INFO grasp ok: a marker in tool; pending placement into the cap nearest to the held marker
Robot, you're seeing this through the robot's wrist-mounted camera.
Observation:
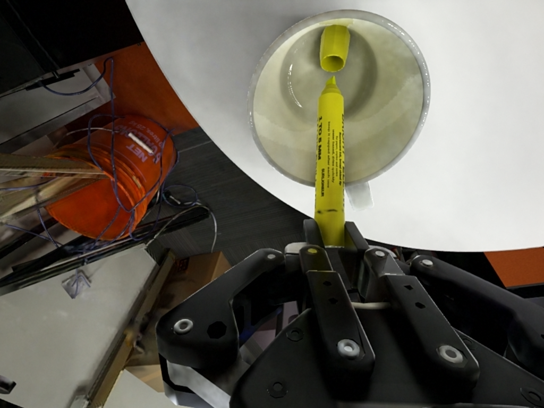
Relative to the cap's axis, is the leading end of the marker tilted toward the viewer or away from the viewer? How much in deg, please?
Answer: 4° toward

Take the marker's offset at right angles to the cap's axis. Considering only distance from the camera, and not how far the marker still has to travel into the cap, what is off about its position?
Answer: It is too close to the camera

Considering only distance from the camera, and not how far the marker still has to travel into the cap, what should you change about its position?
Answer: Move it farther from the camera

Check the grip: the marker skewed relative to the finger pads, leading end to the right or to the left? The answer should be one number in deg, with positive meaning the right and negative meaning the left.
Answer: 0

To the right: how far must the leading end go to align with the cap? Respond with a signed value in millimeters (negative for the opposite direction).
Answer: -0.2

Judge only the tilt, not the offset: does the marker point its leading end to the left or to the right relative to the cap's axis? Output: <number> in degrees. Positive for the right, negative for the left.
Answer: -5

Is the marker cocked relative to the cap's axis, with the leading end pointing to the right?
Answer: no
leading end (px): [331, 76]
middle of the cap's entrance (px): [332, 63]
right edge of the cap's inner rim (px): [343, 64]
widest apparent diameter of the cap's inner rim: 22 px
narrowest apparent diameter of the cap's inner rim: 16 px
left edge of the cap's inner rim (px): [321, 63]
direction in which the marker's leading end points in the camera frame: [0.05, -0.98, 0.18]
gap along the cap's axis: 11.8 mm
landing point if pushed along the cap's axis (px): [333, 61]
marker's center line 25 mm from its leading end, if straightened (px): [327, 111]
